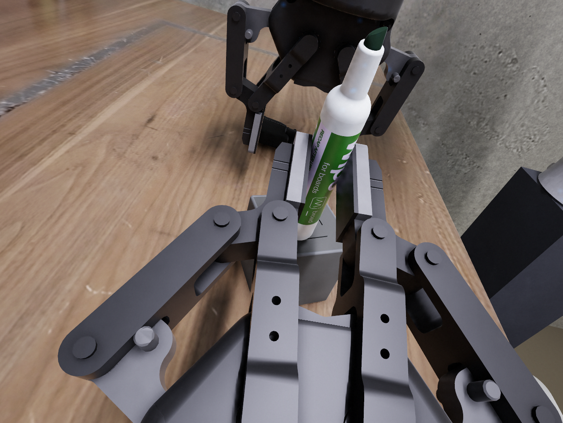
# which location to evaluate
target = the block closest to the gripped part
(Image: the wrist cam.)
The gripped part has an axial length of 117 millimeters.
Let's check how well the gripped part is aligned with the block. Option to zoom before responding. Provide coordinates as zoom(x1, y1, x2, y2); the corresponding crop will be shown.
zoom(170, 90, 450, 370)
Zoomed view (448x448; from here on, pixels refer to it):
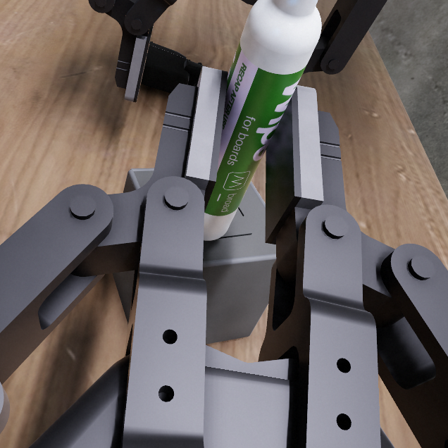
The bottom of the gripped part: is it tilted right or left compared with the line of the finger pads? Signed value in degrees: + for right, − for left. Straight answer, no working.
-0.2
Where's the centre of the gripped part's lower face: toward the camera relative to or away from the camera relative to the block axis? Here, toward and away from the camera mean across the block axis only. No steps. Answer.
toward
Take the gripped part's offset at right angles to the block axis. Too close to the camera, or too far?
Too close.
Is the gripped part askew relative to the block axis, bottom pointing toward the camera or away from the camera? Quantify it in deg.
away, 17.9°
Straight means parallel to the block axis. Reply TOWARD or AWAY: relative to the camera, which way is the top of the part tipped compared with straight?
TOWARD
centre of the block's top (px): (210, 210)
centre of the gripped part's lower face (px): (205, 218)
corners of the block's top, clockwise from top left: (127, 168), (241, 164), (299, 255), (168, 270)
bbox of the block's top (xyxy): [127, 164, 299, 270]
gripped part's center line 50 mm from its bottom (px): (239, 134)
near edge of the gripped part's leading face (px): (197, 239)
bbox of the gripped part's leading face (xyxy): [180, 197, 229, 241]
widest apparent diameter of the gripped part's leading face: 50 px
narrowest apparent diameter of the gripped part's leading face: 42 px
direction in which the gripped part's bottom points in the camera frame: [-0.15, 0.52, 0.84]
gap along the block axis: 6.4 mm
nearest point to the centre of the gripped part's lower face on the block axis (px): (214, 198)
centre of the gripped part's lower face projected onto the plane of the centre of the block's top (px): (200, 231)
